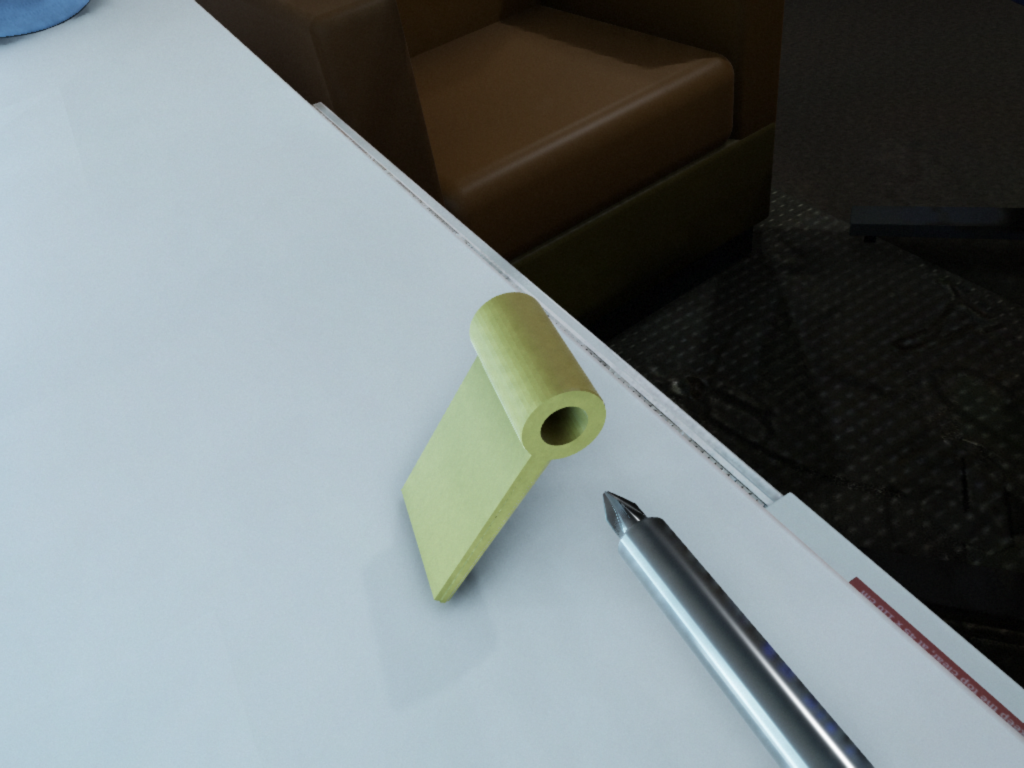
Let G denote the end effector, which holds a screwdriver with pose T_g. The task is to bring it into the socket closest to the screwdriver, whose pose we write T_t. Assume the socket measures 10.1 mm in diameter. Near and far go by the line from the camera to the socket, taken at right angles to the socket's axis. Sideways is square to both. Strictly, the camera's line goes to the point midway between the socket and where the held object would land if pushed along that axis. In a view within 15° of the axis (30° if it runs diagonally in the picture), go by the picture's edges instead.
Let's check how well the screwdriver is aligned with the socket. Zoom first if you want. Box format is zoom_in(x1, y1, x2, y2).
zoom_in(410, 330, 760, 680)
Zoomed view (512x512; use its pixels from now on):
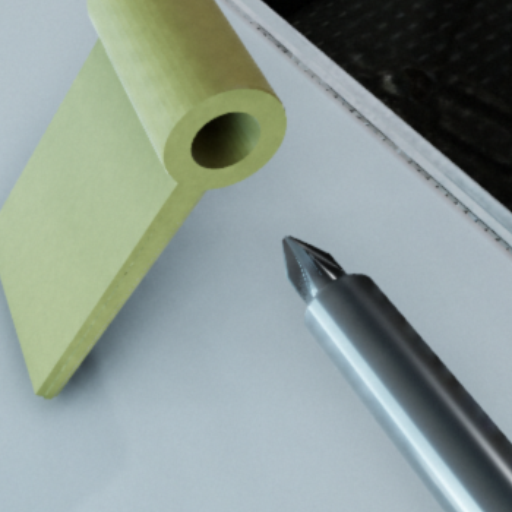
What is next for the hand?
Tilt the screwdriver's tail end 7° left, pivoting on its leading end. Move the screwdriver 1 mm away from the camera. Then slide it straight in.
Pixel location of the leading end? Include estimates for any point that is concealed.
(285, 238)
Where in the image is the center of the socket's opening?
(225, 141)
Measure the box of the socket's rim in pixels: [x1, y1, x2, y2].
[190, 111, 260, 169]
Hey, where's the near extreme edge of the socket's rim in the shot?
(213, 118)
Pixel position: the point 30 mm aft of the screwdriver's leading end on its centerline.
(441, 431)
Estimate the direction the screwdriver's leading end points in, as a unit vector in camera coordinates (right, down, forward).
[-0.44, -0.55, 0.71]
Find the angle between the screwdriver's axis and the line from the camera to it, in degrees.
56°
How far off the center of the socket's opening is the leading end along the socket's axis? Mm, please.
19 mm
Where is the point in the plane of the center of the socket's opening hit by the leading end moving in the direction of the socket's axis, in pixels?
(227, 136)
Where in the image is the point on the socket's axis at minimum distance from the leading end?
(284, 243)
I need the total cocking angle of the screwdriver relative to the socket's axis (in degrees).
7°
